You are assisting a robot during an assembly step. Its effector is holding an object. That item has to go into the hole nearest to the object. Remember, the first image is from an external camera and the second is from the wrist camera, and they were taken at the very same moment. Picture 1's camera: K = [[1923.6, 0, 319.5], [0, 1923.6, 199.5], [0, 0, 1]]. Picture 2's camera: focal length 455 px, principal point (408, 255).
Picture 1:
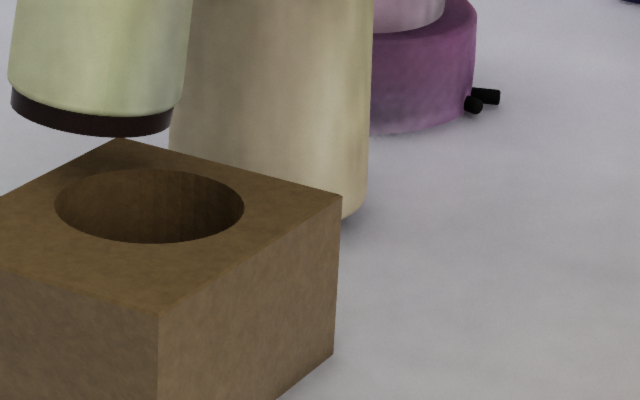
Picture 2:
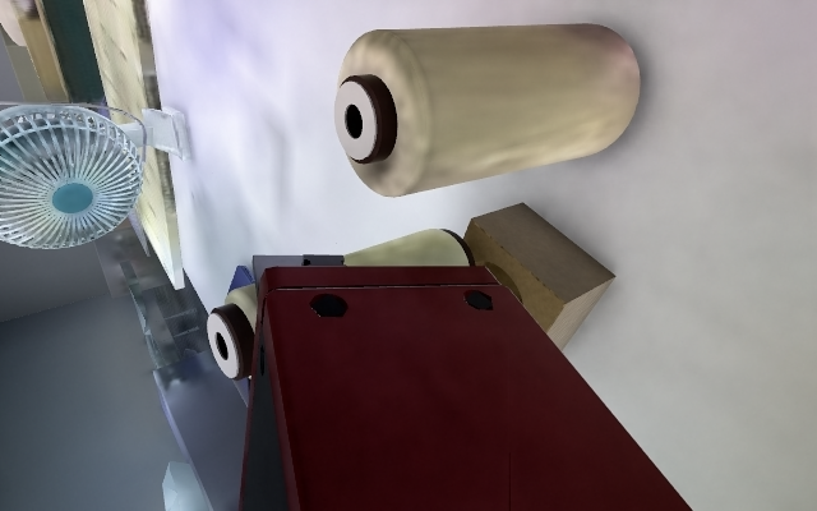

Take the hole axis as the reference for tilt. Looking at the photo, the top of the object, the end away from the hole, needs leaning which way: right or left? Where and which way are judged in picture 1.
left
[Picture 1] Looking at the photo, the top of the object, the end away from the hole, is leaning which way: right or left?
right
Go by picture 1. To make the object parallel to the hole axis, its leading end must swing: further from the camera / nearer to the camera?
Further
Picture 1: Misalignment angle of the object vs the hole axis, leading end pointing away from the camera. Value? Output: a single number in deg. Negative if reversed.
-3
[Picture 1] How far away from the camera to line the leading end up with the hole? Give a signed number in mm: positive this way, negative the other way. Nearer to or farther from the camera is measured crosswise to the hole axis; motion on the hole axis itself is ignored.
-22.6
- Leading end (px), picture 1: (91, 110)
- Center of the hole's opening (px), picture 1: (149, 204)
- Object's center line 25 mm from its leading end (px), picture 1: (103, 10)
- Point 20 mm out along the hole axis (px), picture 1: (151, 124)
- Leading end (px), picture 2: (446, 265)
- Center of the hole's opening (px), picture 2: (490, 301)
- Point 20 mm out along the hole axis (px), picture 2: (463, 313)
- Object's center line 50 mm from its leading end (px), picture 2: (373, 291)
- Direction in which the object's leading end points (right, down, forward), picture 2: [0.72, -0.22, 0.66]
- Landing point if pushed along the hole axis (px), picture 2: (466, 257)
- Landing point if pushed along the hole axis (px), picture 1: (91, 167)
